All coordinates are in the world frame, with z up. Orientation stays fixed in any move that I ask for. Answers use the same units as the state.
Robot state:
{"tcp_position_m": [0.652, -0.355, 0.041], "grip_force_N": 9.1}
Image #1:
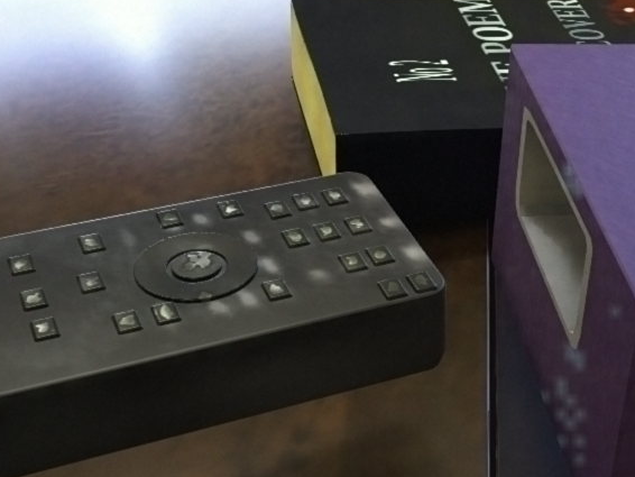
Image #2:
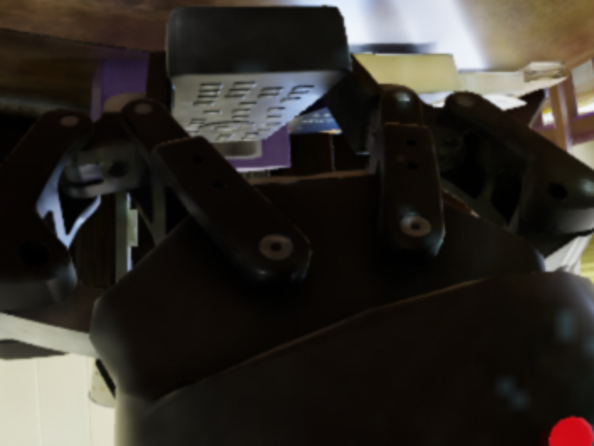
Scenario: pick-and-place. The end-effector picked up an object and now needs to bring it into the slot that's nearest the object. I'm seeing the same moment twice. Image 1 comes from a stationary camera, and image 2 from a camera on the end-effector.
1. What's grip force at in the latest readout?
9.1 N

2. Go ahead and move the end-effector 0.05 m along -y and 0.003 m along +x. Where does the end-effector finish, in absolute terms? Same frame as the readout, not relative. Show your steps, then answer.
Now at [0.652, -0.355, 0.041]
Move by [0.003, -0.050, 0.000]
x: 0.652 + 0.003 = 0.655
y: -0.355 - 0.050 = -0.405
z: 0.041 + 0.000 = 0.041
Final answer: [0.655, -0.405, 0.041]
